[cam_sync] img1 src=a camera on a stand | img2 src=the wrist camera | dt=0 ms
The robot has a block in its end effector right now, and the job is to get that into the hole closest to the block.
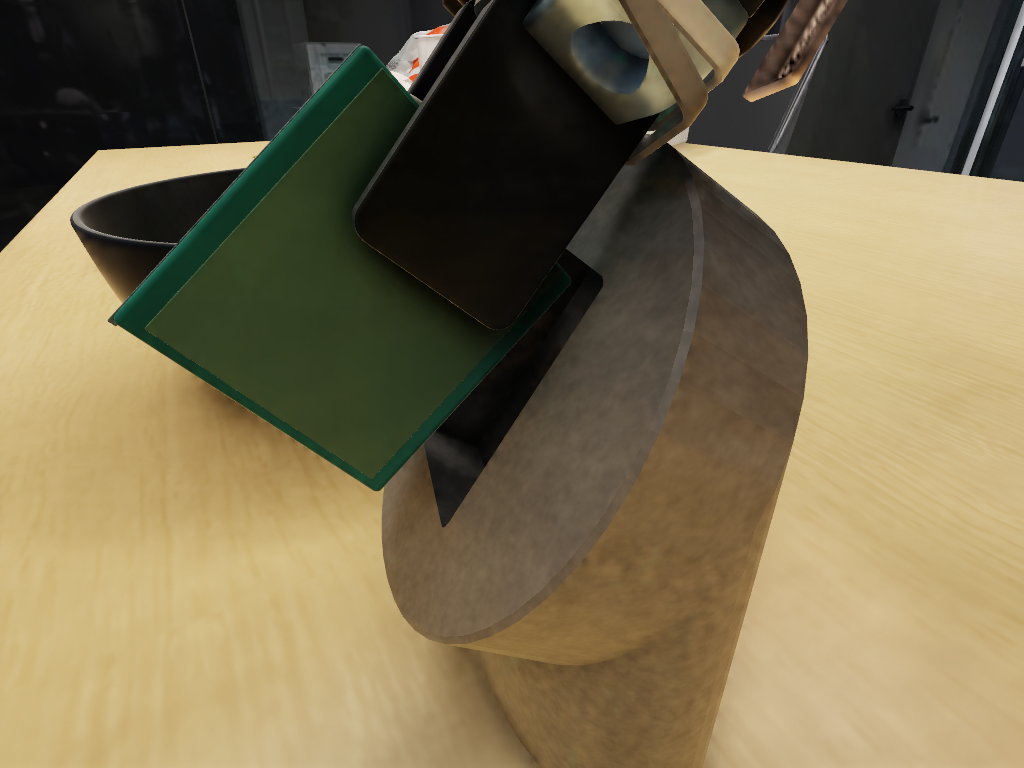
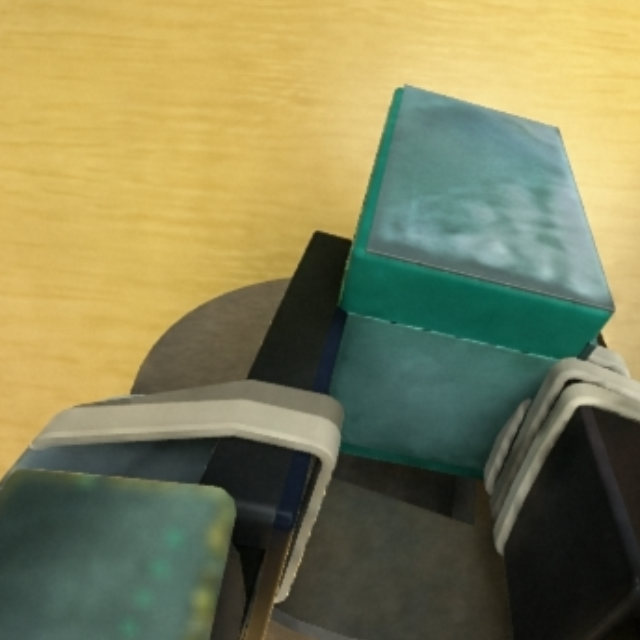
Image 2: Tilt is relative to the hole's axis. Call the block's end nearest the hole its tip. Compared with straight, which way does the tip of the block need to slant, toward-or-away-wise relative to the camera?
Toward the camera
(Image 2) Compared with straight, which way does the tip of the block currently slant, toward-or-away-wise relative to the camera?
Away from the camera
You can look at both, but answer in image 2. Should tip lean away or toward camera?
toward
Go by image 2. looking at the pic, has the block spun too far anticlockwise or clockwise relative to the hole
anticlockwise
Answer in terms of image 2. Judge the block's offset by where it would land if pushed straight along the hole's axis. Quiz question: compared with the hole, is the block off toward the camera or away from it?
Away from it
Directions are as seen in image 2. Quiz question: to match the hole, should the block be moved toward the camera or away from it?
Toward it
